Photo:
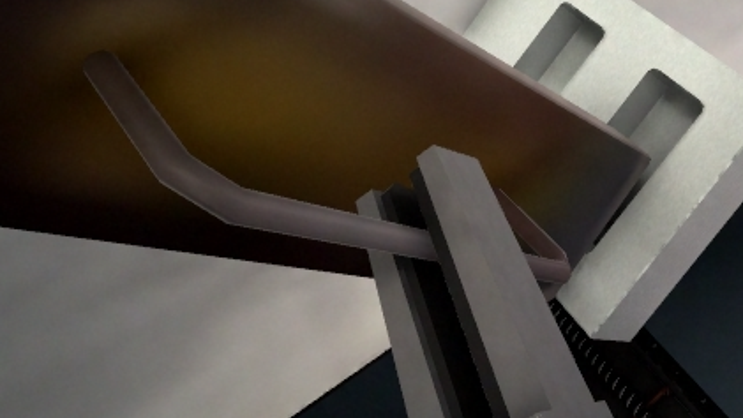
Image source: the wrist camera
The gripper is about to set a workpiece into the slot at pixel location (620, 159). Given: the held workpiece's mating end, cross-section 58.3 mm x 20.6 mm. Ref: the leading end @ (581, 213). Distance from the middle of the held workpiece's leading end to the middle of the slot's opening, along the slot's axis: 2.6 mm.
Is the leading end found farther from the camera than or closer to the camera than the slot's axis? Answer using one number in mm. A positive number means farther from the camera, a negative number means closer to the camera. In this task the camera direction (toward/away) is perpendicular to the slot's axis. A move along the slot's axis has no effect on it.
4.3
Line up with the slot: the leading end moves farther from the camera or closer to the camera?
closer
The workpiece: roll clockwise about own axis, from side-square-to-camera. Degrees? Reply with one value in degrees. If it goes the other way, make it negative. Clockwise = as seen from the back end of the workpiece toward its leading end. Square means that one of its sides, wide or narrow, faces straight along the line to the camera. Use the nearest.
19.4
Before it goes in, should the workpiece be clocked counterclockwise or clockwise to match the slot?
clockwise
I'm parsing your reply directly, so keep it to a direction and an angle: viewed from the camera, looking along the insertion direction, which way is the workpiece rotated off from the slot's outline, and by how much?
counterclockwise 3.3°
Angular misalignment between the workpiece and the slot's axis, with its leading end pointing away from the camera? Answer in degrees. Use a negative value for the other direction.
1.7
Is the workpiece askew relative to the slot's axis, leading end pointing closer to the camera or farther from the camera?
farther
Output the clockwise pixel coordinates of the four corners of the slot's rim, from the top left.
(652, 64), (707, 105), (587, 257), (540, 208)
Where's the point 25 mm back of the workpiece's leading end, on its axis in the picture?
(544, 200)
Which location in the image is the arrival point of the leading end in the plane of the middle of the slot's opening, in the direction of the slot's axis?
(585, 215)
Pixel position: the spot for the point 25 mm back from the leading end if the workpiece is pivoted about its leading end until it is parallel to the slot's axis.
(542, 200)
